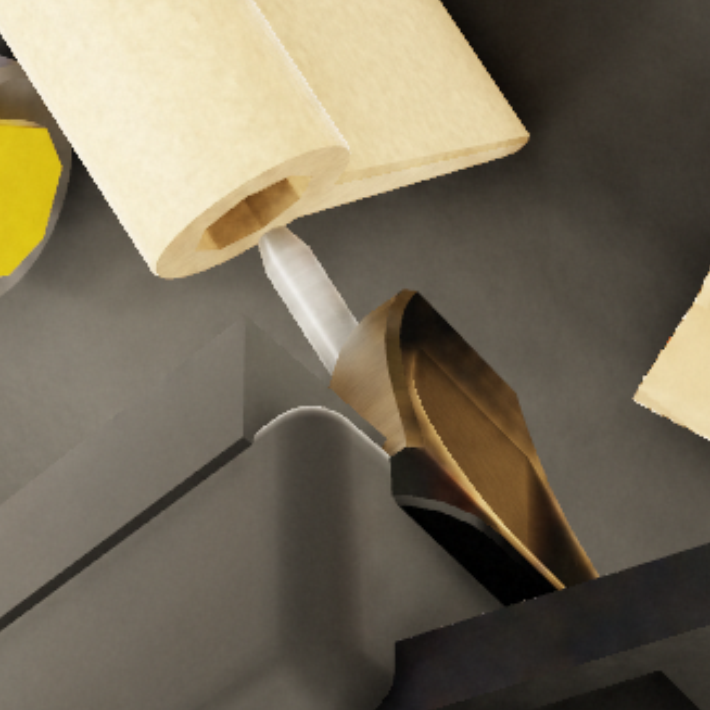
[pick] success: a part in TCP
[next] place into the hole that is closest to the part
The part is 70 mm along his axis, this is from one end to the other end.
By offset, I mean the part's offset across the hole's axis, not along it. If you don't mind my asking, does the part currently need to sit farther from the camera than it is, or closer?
closer
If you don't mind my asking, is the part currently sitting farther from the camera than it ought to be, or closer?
farther
